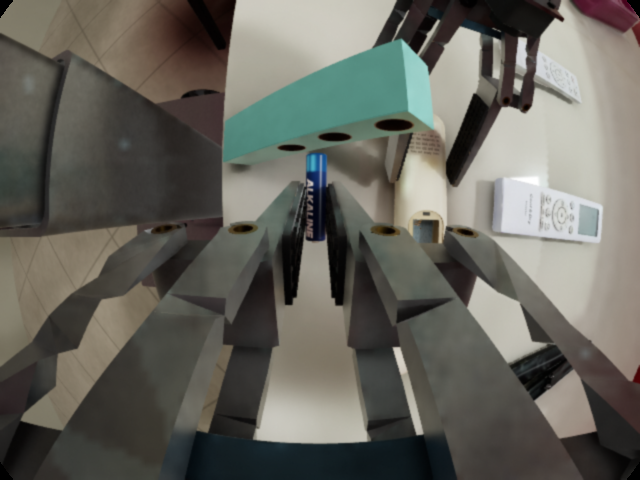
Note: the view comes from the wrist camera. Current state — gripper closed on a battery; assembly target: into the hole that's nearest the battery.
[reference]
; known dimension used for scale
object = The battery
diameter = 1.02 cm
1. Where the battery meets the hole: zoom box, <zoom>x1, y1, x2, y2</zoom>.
<zoom>270, 110, 380, 220</zoom>
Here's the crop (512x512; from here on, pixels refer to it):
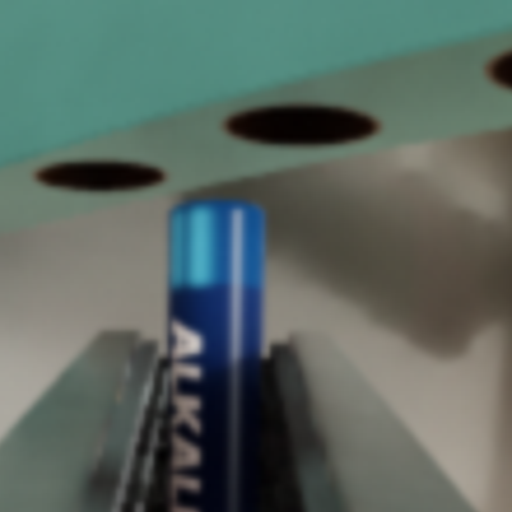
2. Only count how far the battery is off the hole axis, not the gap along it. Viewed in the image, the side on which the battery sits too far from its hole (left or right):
Left
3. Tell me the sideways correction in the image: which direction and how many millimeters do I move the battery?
Right, 9.0 mm
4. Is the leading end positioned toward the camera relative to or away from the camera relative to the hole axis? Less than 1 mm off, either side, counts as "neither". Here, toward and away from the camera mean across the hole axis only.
Away
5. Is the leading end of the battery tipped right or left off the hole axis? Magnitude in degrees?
0°
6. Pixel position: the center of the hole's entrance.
(301,126)
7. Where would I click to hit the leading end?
(217,206)
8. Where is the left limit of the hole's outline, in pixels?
(226,126)
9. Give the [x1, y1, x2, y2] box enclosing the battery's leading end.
[169, 197, 265, 215]
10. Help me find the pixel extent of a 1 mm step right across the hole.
9.4
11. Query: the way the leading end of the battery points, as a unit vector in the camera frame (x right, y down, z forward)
[0.01, -0.99, -0.12]
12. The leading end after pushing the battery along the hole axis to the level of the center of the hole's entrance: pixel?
(217,132)
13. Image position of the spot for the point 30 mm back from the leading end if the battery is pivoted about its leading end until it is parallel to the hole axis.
(215,484)
